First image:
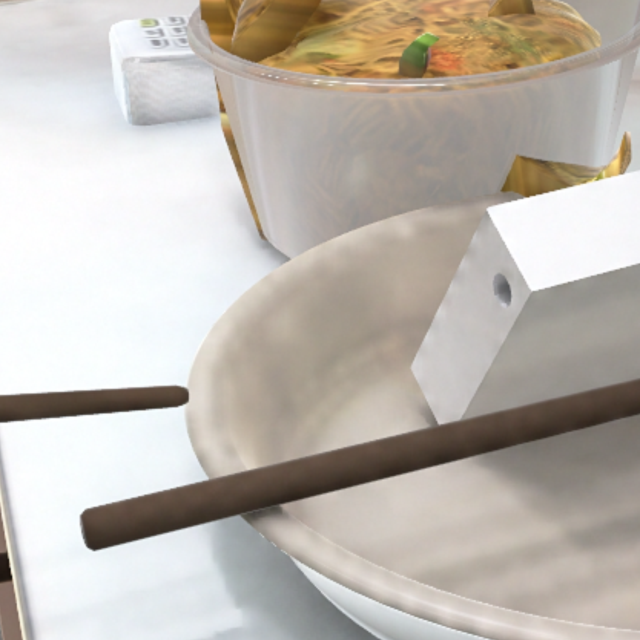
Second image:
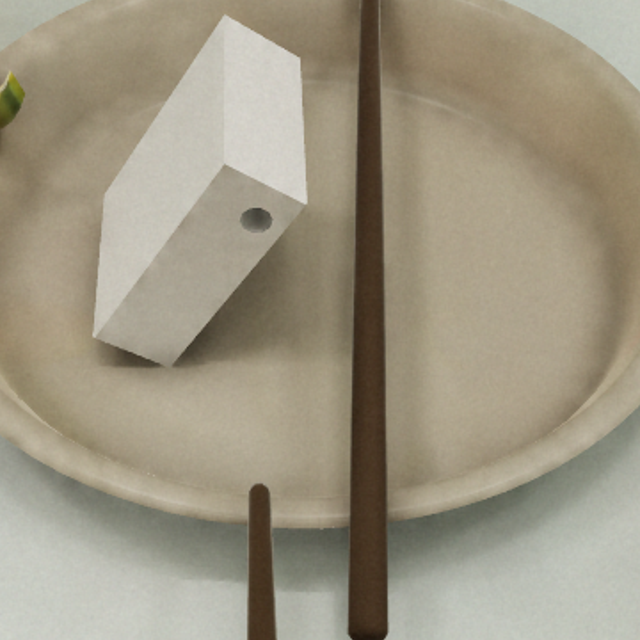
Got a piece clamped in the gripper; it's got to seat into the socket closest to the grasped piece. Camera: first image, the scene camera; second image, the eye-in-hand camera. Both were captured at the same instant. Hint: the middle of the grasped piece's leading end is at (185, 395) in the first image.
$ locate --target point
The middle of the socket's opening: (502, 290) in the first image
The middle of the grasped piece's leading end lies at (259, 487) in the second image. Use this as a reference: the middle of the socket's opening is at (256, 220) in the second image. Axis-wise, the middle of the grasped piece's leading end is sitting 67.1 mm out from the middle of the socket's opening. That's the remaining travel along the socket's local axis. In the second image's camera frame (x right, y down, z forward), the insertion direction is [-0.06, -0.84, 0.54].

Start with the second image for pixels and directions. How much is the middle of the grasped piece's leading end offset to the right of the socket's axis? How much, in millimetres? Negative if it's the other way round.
-0.2
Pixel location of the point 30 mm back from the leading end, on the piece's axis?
(261, 605)
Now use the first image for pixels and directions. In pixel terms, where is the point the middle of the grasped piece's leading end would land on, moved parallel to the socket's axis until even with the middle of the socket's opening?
(501, 311)
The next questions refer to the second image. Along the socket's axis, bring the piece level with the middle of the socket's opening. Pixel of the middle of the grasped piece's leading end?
(255, 237)
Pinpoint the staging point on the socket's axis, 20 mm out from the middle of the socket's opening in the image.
(257, 288)
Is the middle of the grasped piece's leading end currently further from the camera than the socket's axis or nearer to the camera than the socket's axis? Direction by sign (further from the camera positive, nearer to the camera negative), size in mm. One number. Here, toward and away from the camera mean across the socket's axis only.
4.8
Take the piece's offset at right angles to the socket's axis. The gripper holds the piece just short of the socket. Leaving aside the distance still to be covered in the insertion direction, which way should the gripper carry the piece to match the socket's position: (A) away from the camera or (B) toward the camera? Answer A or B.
B
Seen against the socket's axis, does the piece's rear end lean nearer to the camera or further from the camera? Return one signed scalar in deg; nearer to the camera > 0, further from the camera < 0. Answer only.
12
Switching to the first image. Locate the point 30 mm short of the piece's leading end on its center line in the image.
(30, 406)
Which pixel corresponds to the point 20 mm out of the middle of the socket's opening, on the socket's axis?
(411, 314)
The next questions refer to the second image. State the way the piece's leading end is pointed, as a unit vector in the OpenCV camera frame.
[-0.08, -0.71, 0.70]
